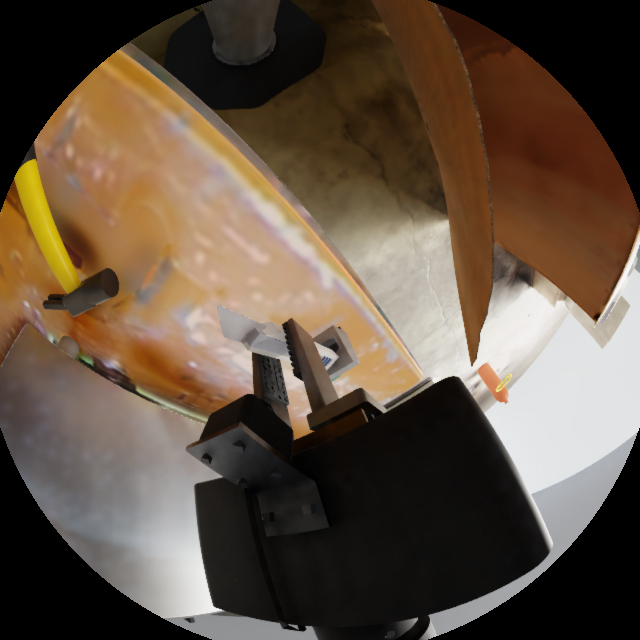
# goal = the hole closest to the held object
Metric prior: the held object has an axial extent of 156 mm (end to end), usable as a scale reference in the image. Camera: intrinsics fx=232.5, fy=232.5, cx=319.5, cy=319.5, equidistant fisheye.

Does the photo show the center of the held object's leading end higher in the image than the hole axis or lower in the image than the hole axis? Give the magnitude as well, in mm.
11.6 mm lower
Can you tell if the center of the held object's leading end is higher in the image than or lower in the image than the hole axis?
Lower
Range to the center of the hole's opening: 23.6 cm
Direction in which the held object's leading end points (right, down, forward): [0.37, 0.27, 0.89]
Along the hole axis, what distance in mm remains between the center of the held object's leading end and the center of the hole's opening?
Unclear at this size: about 0 to 7 mm. A closer look would settle it.
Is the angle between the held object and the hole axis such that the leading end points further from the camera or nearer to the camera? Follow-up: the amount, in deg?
1.3° further
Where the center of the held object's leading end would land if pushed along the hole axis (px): [329, 360]
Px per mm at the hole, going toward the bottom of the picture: 1.0
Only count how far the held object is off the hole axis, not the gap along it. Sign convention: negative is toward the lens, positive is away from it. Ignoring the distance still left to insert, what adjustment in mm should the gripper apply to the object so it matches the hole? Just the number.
5.0
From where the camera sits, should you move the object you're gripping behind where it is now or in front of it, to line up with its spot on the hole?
Behind
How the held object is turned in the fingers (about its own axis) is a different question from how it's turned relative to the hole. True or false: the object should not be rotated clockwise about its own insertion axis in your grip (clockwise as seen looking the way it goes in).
False
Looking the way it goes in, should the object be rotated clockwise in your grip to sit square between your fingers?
Yes
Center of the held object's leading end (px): [329, 360]
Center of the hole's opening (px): [328, 348]
